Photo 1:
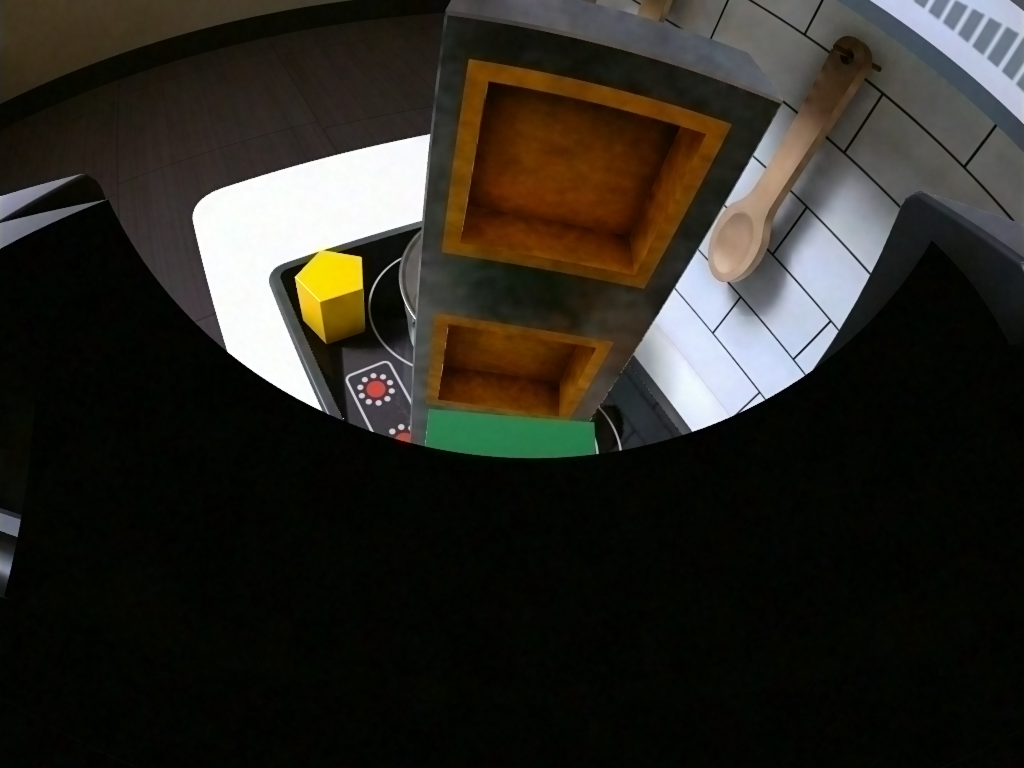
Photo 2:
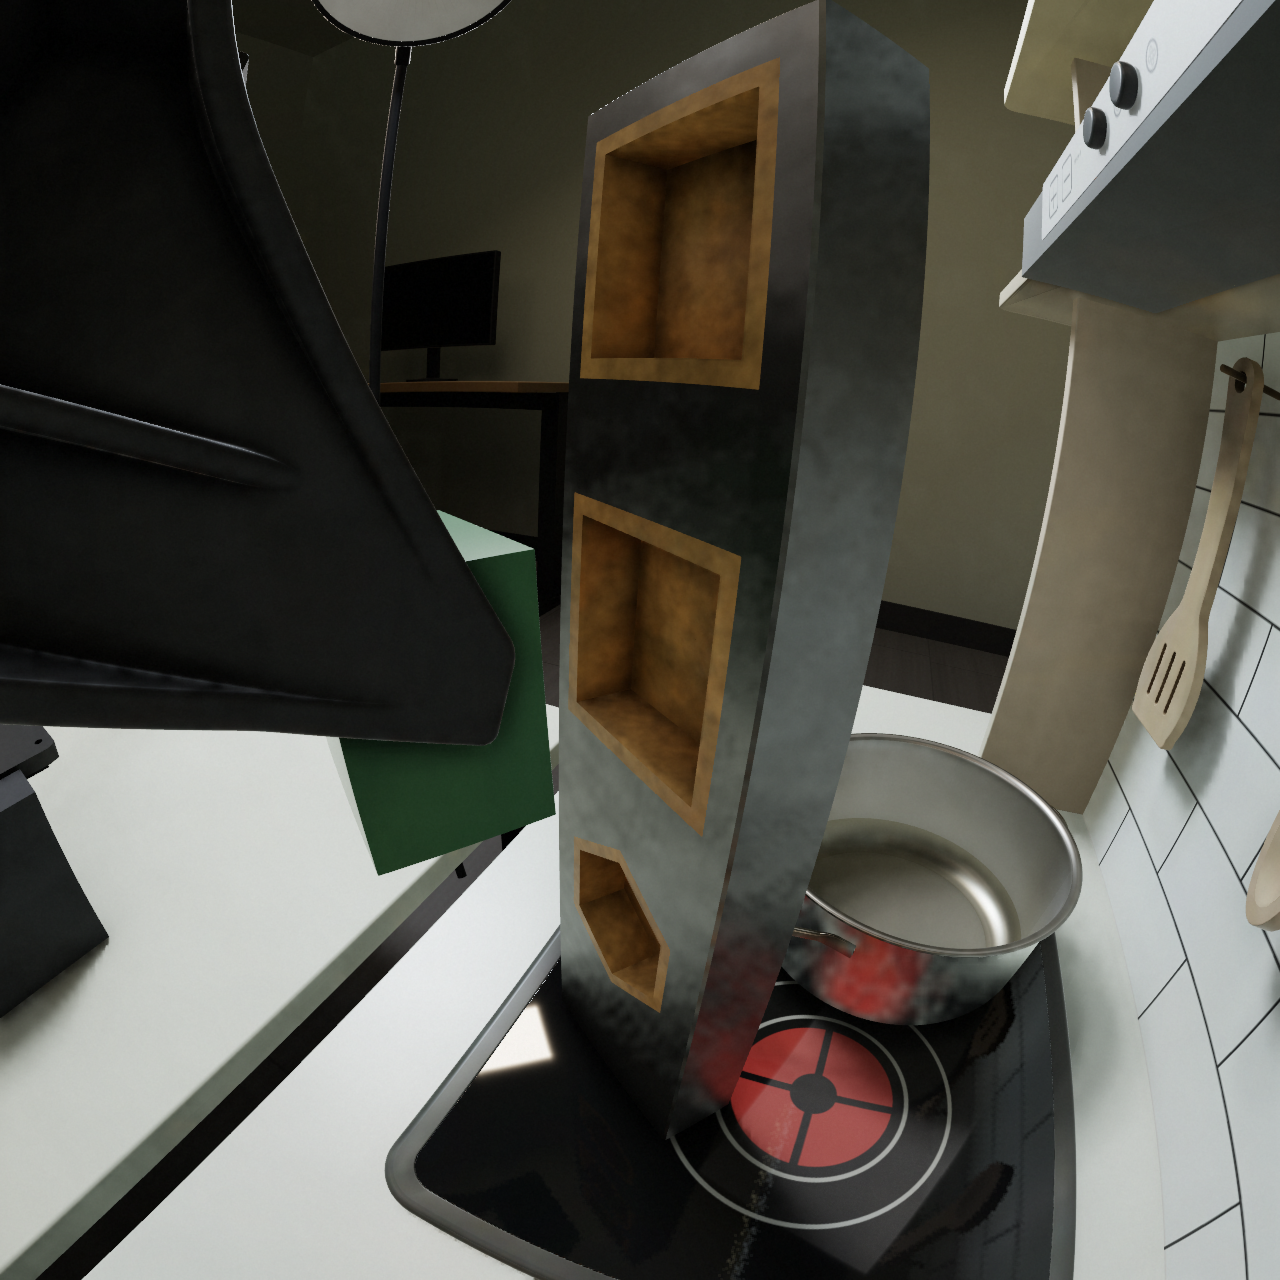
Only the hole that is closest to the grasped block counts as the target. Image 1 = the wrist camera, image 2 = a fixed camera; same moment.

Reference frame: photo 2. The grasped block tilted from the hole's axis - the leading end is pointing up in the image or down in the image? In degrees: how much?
up, 3.4°
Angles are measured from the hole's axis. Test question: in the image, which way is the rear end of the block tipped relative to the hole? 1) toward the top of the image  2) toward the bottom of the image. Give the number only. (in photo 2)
2
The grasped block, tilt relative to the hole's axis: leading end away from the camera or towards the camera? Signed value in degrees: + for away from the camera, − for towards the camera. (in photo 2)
0.4
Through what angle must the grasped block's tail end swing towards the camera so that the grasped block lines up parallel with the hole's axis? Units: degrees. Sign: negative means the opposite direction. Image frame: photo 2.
-0.4
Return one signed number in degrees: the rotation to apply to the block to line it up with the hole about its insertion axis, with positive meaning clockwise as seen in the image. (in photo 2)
3.7
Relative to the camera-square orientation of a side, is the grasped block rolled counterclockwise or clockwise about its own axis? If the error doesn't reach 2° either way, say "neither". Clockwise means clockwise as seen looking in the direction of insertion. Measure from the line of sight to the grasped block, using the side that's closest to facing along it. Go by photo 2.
clockwise
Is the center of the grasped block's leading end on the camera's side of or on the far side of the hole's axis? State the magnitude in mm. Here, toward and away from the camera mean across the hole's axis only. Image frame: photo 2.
camera's side, 1 mm
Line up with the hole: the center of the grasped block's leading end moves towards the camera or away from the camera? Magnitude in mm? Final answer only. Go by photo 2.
away, 1 mm
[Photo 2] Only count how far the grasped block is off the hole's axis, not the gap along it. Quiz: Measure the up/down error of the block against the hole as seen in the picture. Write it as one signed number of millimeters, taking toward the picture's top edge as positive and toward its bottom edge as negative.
+5 mm
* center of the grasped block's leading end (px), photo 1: (504, 447)
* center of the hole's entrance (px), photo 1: (510, 375)
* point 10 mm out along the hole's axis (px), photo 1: (508, 405)
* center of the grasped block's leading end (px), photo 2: (489, 648)
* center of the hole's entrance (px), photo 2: (633, 651)
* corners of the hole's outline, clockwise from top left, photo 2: (582, 514), (720, 575), (691, 807), (576, 701)
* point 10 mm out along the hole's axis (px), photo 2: (580, 662)
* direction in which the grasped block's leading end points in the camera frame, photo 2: [0.82, -0.22, 0.52]
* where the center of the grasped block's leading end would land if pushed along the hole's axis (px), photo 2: (632, 623)
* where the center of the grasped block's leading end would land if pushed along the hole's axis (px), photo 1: (510, 366)
